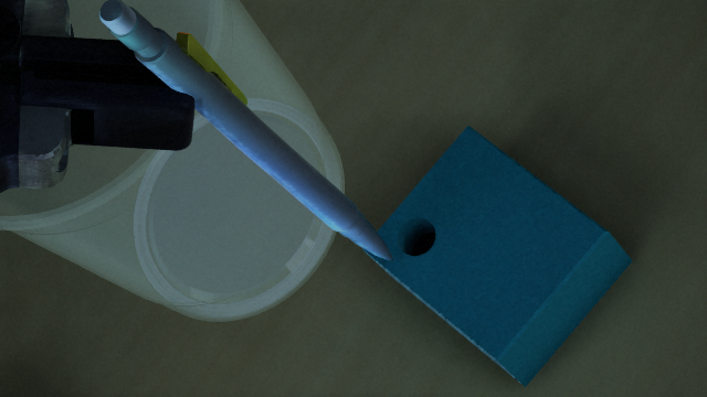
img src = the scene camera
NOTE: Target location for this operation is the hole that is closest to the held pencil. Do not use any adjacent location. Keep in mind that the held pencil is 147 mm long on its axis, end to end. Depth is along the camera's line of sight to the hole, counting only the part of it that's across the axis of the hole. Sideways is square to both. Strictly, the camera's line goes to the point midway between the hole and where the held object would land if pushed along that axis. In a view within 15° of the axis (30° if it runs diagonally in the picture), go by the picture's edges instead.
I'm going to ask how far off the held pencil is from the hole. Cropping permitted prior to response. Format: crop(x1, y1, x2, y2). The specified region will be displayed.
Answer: crop(320, 200, 460, 340)
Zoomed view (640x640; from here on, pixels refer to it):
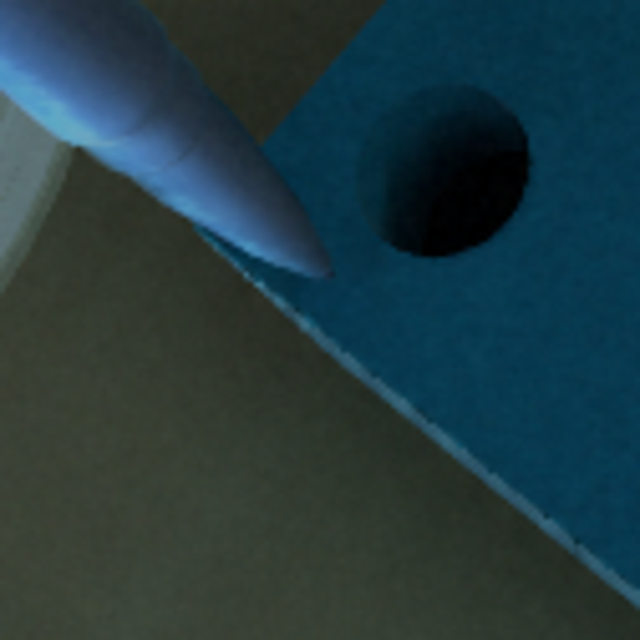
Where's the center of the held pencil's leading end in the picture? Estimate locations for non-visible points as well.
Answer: (328, 273)
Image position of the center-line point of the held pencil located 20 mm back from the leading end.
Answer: (186, 146)
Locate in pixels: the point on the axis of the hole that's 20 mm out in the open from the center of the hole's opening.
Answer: (311, 40)
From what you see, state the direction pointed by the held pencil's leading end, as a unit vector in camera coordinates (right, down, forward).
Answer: [0.40, 0.37, 0.84]
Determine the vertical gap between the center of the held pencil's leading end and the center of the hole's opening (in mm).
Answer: 1.3
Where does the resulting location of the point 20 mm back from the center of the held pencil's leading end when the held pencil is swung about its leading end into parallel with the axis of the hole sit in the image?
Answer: (193, 146)
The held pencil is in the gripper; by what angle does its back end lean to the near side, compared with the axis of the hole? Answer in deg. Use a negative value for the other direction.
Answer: -1
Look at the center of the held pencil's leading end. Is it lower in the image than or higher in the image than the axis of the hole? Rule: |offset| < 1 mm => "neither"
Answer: lower
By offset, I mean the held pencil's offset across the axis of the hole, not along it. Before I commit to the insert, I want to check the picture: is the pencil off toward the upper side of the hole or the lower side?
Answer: It's off toward the lower side in the picture.
